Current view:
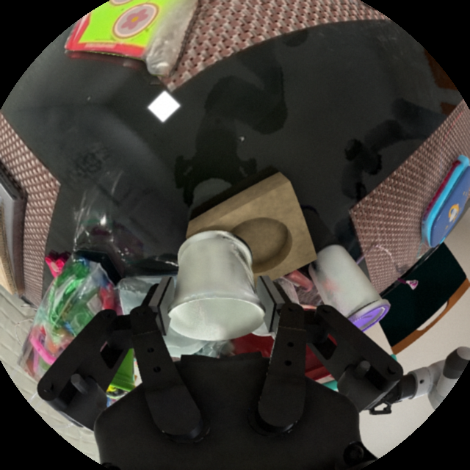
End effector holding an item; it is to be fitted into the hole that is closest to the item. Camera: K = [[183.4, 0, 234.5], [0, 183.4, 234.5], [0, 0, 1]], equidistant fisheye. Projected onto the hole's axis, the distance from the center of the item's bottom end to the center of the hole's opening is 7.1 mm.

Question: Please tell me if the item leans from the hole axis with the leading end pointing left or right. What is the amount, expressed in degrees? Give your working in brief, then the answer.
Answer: Leading end at (215, 259)
50 mm back along its center line: (216, 309)
If it were straight, that would be at (216, 308)
The difference has a component of 1.0 px left
At about 1.44 px/mm, that's 1.0 / 1.44 = 0.7 mm
Its back end leans asin(0.7 / 50) = 1° that way, so its leading end points right
=> right, 1°
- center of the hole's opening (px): (258, 248)
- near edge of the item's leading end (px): (207, 229)
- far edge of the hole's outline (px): (259, 273)
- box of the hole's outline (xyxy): [221, 217, 292, 273]
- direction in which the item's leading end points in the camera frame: [-0.08, -0.60, 0.80]
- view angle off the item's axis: 45°
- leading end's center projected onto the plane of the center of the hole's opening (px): (215, 254)
